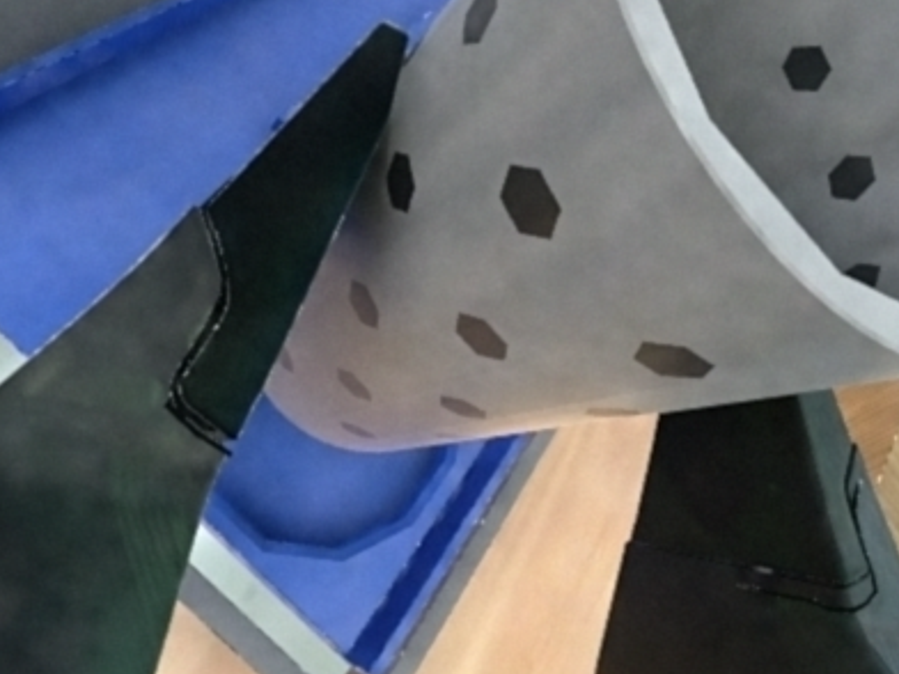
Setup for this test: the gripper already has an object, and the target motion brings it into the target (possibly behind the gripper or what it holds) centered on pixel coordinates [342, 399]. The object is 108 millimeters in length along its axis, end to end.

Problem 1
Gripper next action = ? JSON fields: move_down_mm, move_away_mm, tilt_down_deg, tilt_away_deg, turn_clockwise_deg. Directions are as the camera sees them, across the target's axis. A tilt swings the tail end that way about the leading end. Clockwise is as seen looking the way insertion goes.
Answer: {"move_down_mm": 15.9, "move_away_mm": -4.6, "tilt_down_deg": 1, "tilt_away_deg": -1, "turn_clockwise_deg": 0}
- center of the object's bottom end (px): (382, 305)
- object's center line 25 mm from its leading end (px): (434, 275)
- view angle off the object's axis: 25.6°
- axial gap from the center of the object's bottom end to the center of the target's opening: 30 mm
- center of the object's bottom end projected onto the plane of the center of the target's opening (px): (337, 330)
